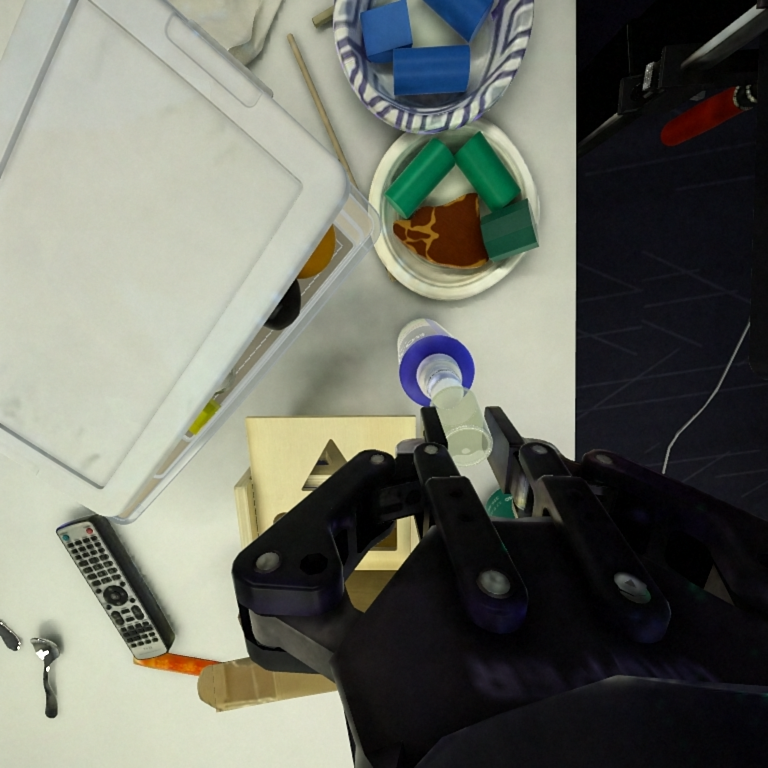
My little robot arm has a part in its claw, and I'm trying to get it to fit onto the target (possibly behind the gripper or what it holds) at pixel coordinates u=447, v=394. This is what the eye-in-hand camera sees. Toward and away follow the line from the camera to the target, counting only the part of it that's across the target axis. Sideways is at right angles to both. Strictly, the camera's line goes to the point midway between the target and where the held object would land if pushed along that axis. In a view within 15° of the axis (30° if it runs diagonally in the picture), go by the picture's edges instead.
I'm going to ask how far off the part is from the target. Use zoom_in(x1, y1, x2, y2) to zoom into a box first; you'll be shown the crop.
zoom_in(380, 370, 500, 490)
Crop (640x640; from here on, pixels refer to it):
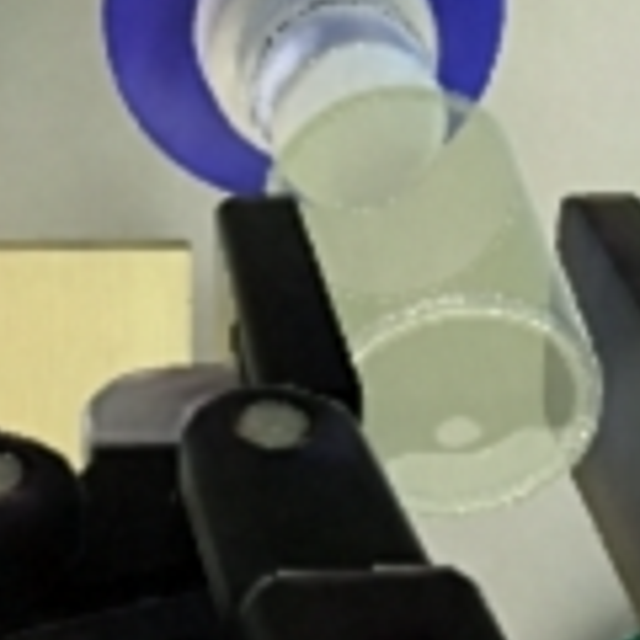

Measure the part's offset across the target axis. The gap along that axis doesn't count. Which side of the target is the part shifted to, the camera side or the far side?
The far side, 2 mm.

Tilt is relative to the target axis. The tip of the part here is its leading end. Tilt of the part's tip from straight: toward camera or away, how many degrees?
Toward, 12°
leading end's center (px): [393, 196]
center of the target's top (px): [359, 128]
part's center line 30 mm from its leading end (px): [455, 398]
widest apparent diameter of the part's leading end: 261 px
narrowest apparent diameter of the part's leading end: 214 px
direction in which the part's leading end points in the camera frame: [0.00, -0.48, 0.88]
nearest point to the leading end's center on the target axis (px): [384, 176]
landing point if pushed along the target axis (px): [368, 147]
